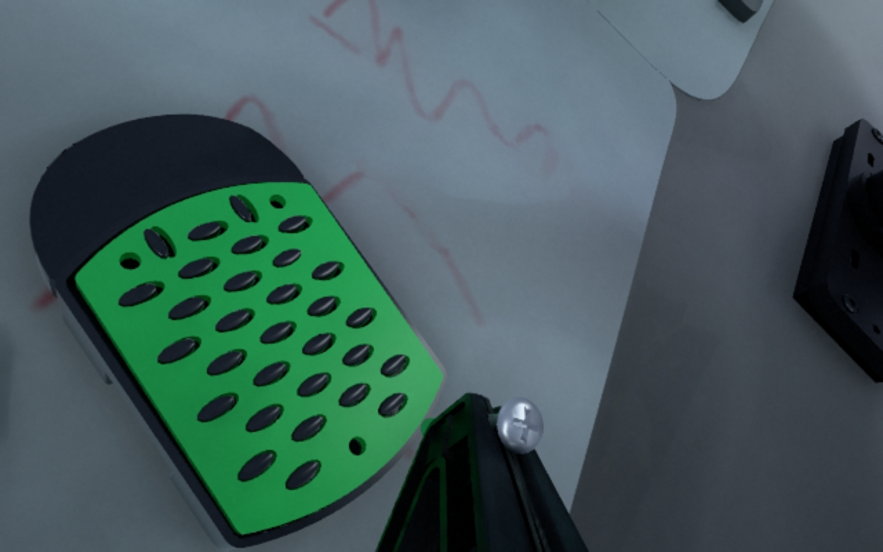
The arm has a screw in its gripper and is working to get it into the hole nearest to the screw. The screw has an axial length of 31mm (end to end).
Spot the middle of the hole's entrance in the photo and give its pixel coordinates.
(357, 445)
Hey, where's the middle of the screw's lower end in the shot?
(429, 428)
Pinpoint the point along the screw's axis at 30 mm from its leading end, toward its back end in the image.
(522, 425)
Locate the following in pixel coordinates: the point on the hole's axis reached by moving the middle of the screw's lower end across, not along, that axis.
(416, 416)
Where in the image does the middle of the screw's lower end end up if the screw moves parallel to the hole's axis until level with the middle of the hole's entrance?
(368, 455)
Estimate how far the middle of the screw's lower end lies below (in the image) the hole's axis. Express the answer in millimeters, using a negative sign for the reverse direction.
3.0
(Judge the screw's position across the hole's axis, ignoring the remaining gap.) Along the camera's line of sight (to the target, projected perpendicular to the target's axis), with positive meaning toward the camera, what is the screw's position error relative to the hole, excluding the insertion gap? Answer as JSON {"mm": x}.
{"mm": -1.6}
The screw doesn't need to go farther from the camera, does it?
No, it doesn't.
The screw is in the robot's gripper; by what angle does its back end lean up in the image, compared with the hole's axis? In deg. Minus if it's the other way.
-9.2
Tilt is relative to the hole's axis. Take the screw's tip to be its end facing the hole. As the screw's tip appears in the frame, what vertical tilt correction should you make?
Tip tilted down
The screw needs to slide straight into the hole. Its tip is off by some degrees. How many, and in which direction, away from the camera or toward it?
3.7 degrees, away from the camera.
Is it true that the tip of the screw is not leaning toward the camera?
Yes
